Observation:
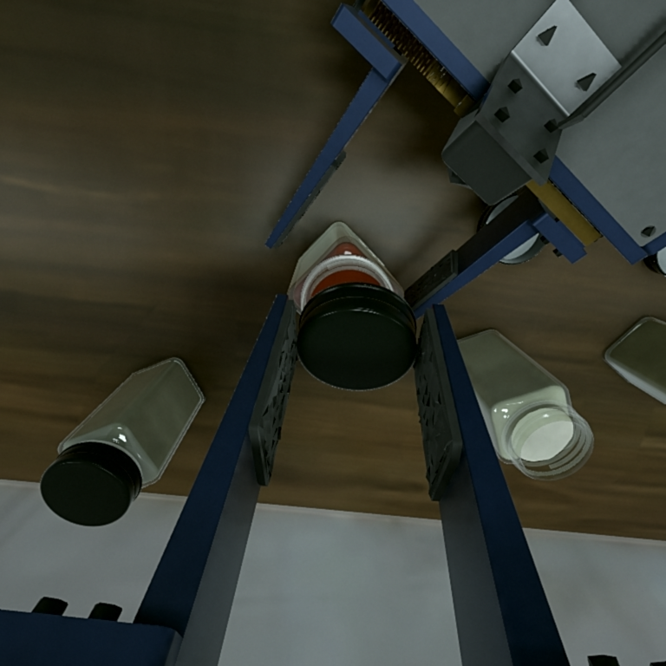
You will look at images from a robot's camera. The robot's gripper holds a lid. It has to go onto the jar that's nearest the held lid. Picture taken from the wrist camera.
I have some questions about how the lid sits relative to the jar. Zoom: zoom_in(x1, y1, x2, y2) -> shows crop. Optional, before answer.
zoom_in(250, 220, 430, 400)
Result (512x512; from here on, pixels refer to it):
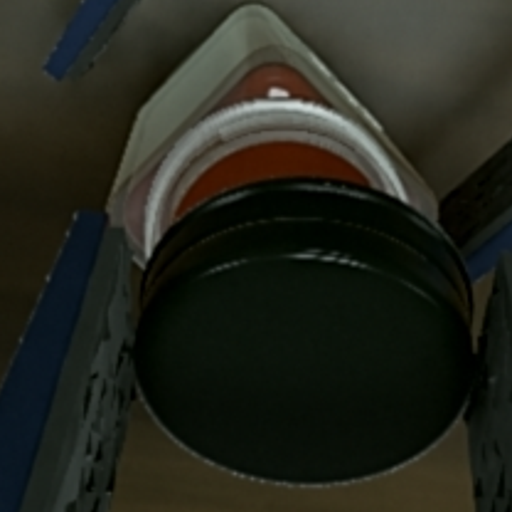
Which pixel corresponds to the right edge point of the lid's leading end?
(473, 292)
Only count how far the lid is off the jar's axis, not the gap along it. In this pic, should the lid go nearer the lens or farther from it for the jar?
Nearer
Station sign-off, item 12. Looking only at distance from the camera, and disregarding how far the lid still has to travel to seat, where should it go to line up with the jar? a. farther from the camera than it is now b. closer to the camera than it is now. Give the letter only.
b
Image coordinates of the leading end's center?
(304, 309)
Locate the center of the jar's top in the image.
(281, 256)
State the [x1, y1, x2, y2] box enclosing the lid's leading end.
[140, 173, 473, 420]
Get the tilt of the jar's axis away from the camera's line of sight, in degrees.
17.7 degrees
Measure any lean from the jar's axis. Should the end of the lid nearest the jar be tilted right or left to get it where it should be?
left
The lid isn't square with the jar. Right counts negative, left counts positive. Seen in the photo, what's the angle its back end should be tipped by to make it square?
-11.1°
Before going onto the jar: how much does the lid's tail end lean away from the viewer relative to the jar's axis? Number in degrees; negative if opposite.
20.7
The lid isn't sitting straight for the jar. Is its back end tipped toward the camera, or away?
Away
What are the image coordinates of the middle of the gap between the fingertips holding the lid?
(304, 322)
